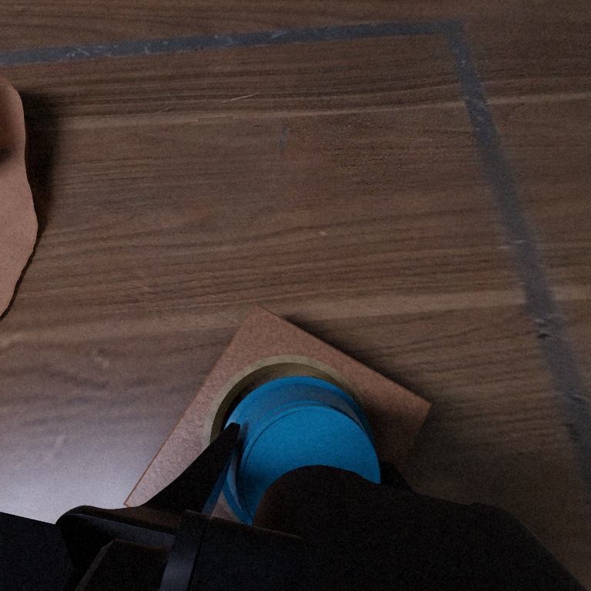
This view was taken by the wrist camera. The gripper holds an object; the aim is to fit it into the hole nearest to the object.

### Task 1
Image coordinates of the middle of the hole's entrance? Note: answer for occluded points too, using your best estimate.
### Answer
(287, 439)
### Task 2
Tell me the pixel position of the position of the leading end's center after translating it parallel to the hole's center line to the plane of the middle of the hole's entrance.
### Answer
(297, 455)
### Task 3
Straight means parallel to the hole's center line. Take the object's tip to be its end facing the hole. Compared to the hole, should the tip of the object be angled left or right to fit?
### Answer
Right.
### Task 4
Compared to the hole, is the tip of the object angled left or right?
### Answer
Left.
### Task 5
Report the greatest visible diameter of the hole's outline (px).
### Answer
166 px
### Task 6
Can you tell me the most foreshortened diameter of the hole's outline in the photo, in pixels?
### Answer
155 px
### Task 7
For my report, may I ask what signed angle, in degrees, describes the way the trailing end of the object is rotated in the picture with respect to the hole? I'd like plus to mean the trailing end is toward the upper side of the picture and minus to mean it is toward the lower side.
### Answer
-10°
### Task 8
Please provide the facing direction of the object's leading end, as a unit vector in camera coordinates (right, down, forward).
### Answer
[-0.11, 0.18, 0.98]
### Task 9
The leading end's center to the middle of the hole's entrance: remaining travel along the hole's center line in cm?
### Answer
Can't tell exactly when looking along the axis: roughly 0.00 to 1.70 cm. A look from the side would help.
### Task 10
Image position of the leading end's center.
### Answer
(297, 456)
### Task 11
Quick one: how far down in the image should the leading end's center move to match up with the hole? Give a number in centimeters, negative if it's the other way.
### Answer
-0.74
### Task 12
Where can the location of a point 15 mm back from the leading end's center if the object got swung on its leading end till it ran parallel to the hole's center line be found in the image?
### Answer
(298, 456)
